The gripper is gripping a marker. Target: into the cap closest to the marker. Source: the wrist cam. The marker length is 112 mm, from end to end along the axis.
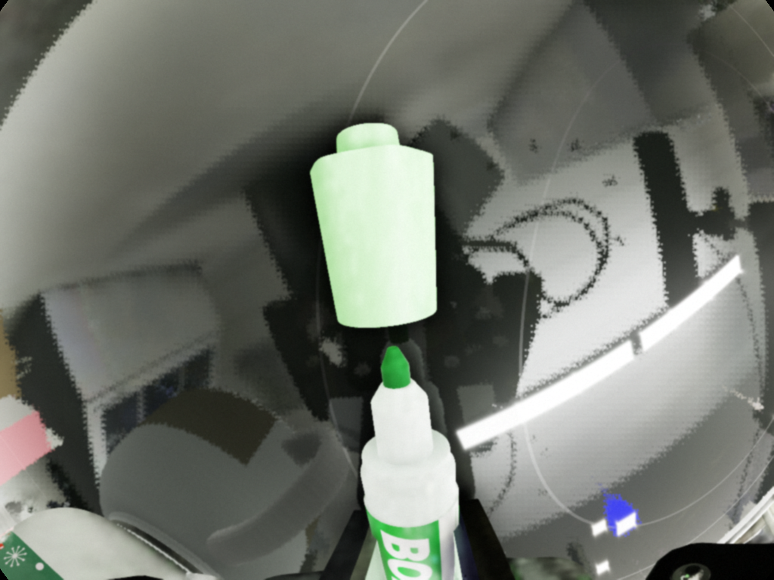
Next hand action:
It's lined up and straight, so slide it straight in.
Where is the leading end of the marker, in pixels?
(392, 347)
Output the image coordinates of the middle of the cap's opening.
(387, 313)
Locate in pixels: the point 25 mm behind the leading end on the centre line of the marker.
(408, 473)
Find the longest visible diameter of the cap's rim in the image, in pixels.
90
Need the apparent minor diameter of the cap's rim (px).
20
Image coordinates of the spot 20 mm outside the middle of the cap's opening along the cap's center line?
(400, 425)
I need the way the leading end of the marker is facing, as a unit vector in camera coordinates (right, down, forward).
[-0.12, -0.98, -0.14]
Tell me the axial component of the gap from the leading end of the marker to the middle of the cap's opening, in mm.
5
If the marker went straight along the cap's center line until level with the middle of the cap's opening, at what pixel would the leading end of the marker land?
(388, 316)
